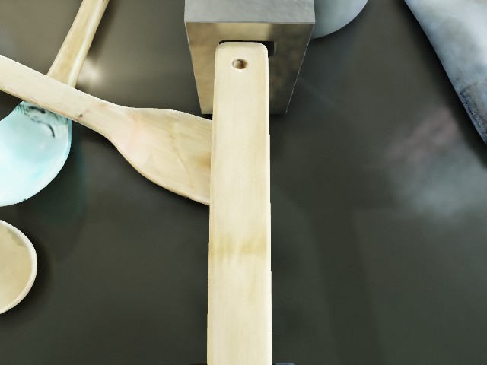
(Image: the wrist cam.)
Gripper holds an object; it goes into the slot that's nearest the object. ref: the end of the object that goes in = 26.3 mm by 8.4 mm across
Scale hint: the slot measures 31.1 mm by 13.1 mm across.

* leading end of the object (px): (241, 46)
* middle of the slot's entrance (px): (247, 48)
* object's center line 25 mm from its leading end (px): (241, 83)
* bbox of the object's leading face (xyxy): [220, 40, 262, 51]
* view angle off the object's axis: 41.4°
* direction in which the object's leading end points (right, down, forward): [0.00, -0.89, 0.45]
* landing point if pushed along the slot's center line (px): (241, 42)

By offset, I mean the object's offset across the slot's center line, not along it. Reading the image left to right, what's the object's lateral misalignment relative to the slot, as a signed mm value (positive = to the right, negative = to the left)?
-2.8 mm

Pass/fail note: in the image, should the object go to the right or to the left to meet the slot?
To the right

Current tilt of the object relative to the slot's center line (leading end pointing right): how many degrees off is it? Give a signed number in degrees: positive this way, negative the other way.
0.5

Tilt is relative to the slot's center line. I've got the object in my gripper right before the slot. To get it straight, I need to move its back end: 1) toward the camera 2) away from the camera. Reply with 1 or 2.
2

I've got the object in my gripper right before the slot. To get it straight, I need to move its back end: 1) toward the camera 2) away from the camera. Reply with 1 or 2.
2

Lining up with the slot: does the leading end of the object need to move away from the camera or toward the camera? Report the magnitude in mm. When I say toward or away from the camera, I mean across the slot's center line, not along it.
5.1 mm away

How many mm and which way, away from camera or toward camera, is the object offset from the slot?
5.1 mm toward the camera.
